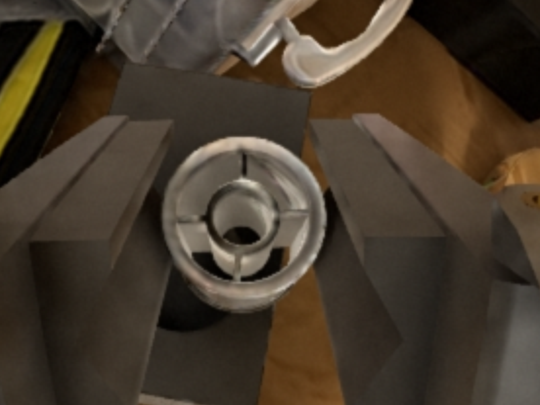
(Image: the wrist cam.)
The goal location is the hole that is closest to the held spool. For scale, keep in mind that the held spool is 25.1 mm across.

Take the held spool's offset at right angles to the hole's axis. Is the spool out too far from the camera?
Yes
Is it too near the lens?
No
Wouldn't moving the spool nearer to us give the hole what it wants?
Yes
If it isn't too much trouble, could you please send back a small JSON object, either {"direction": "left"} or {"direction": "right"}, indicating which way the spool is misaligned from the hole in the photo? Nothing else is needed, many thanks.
{"direction": "right"}
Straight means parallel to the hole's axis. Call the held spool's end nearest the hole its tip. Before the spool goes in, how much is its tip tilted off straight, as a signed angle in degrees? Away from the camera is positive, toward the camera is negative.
+8°
